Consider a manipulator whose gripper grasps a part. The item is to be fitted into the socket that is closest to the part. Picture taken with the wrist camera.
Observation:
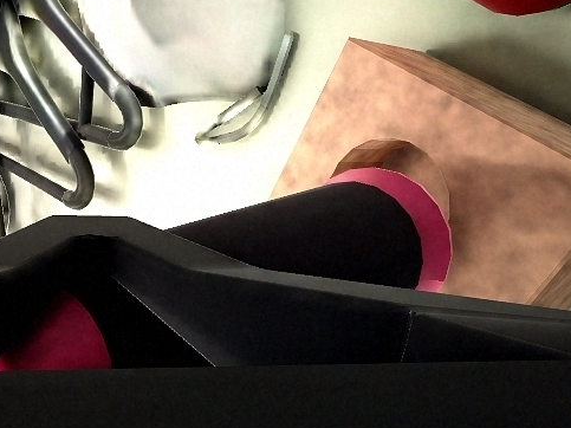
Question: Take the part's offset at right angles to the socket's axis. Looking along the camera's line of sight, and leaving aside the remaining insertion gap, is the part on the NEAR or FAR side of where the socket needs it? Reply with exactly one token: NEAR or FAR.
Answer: NEAR
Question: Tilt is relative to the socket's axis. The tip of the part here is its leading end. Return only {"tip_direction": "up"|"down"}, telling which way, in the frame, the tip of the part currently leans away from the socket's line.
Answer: {"tip_direction": "up"}
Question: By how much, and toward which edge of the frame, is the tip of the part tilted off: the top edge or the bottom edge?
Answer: 7° toward the top edge
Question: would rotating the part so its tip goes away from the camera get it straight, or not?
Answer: no
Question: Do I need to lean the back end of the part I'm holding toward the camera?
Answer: No.
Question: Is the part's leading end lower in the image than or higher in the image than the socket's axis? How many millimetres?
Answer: Lower, 9.7 mm
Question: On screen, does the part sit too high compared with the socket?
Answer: No
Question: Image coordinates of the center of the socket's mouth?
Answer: (381, 206)
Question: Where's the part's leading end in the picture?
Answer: (374, 241)
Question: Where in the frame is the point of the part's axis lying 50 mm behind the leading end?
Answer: (268, 288)
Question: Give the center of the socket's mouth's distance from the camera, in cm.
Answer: 19.0 cm
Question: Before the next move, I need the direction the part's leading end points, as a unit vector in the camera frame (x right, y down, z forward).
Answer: [0.72, -0.14, 0.68]
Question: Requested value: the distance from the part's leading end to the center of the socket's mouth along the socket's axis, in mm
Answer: 20.6 mm
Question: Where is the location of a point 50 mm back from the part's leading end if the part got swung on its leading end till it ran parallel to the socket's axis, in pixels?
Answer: (242, 261)
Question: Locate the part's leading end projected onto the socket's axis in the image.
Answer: (340, 210)
